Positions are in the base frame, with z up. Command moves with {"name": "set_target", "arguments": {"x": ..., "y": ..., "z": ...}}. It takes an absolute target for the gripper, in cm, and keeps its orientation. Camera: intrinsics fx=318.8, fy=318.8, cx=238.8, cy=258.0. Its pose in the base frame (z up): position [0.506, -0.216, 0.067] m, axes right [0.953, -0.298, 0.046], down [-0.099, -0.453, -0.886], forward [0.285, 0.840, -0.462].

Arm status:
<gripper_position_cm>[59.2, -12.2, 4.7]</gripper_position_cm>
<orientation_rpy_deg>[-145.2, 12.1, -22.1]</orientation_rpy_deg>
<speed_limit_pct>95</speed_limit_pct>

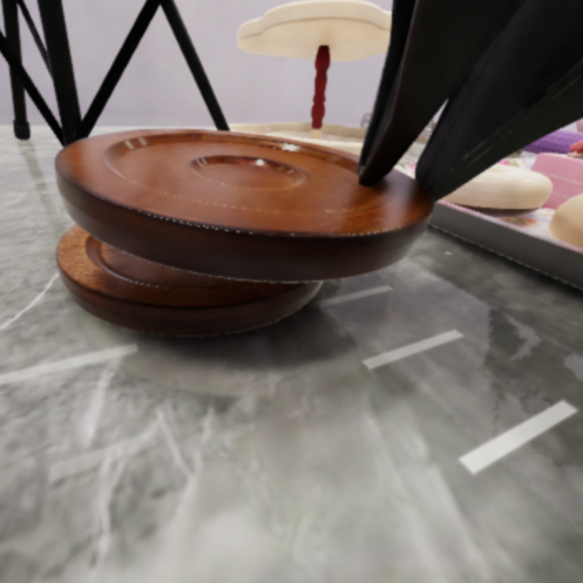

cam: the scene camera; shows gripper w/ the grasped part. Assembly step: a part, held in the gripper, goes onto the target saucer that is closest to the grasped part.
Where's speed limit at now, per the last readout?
95%

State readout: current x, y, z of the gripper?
[59.2, -12.2, 4.7]
